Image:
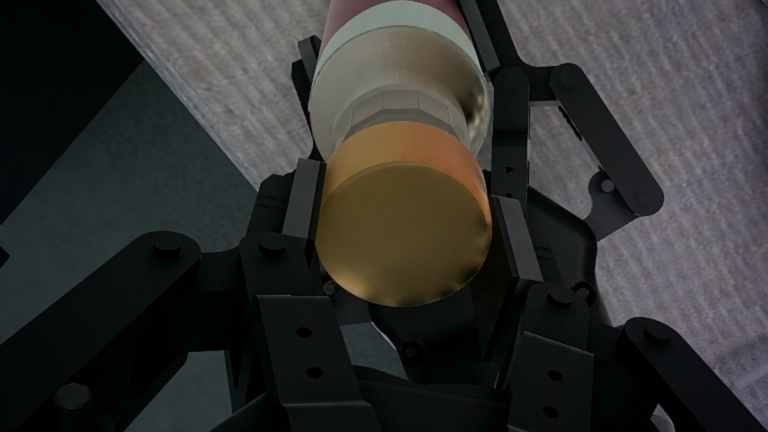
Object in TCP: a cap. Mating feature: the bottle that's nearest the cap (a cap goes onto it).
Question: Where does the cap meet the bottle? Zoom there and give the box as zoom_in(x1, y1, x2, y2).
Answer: zoom_in(290, 30, 570, 310)
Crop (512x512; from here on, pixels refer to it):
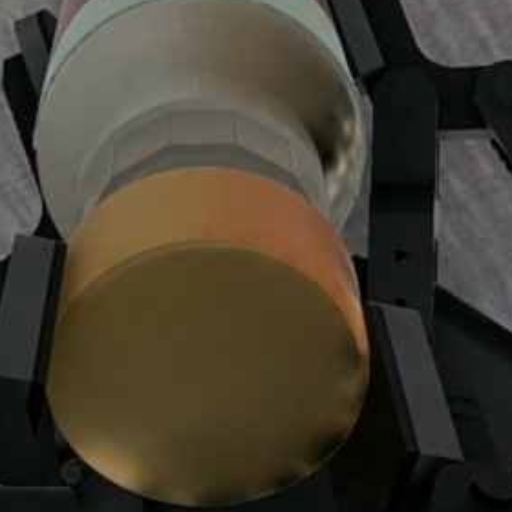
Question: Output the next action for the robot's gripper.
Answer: Tilt the cap's tail end 4° to the near side, pivoting on its leading end. Then push it straight on.
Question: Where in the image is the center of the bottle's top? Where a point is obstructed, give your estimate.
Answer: [203, 259]
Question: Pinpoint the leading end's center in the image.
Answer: [204, 305]
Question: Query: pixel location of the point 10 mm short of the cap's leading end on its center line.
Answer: [205, 345]
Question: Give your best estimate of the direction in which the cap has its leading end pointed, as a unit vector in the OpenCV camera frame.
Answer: [0.00, -0.53, 0.85]
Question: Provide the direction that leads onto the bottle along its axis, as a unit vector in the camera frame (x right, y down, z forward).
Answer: [0.01, -0.47, 0.89]
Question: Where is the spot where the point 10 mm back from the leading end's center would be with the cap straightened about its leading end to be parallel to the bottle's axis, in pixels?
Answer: [205, 340]
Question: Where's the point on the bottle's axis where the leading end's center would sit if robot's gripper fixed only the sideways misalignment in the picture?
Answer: [204, 300]
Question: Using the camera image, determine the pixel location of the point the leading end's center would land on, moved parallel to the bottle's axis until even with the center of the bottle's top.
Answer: [203, 263]
